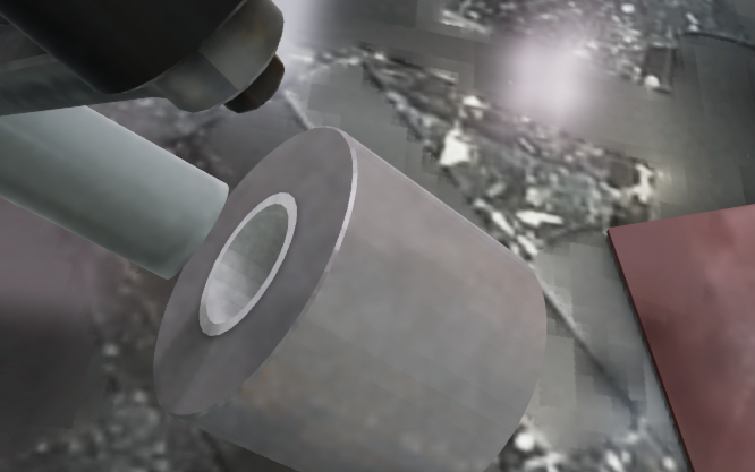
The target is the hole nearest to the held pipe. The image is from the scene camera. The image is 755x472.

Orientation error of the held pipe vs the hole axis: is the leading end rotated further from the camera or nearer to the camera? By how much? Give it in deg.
Nearer, 4 deg

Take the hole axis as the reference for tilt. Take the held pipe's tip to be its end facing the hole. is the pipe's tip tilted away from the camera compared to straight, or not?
no

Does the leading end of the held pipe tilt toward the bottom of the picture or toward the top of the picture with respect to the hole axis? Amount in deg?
Up, 2 deg

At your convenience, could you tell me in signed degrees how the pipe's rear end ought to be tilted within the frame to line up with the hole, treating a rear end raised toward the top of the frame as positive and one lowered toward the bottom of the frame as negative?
+2°

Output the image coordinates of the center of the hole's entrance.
x=246, y=262

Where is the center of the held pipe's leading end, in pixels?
x=199, y=232

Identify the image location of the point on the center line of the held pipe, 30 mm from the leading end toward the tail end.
x=50, y=156

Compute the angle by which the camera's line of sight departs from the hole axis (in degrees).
68 deg

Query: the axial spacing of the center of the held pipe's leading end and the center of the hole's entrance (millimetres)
11.7 mm

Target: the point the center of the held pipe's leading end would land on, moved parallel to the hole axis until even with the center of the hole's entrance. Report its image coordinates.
x=248, y=260
